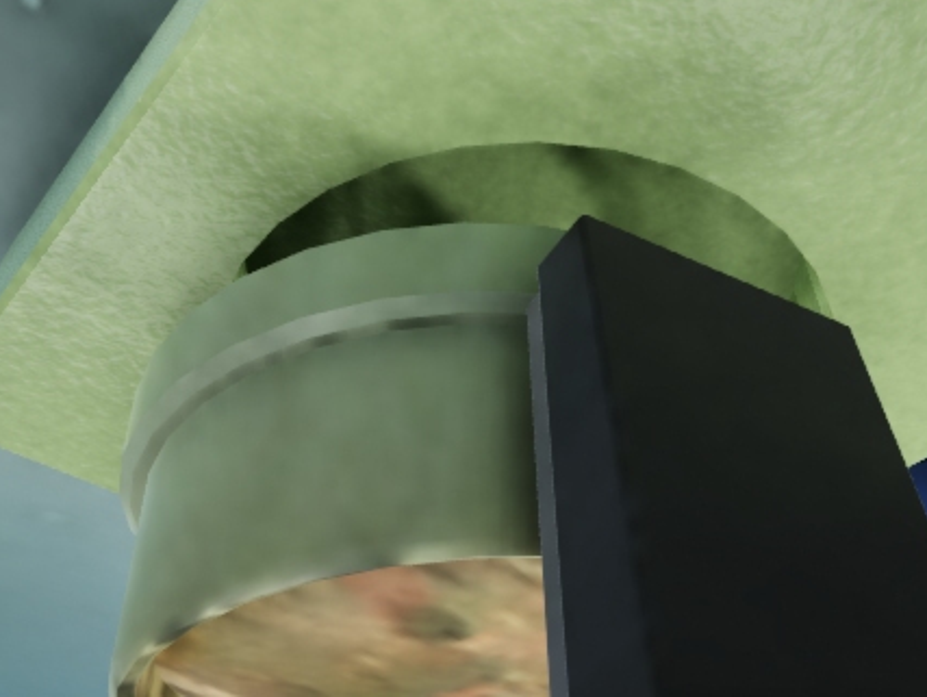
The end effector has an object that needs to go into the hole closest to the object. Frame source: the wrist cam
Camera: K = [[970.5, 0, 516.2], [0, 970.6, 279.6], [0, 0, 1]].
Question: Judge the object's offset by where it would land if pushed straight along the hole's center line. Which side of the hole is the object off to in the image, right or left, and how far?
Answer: Left, 7 mm

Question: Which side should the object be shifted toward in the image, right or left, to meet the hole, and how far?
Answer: Right, 7 mm

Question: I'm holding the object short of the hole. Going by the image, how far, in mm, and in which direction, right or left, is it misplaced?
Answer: 7 mm, left

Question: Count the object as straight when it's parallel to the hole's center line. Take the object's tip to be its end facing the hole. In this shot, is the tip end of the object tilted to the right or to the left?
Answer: It's tilted to the left.

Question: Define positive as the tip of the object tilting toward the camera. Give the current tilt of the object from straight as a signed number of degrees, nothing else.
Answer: 4
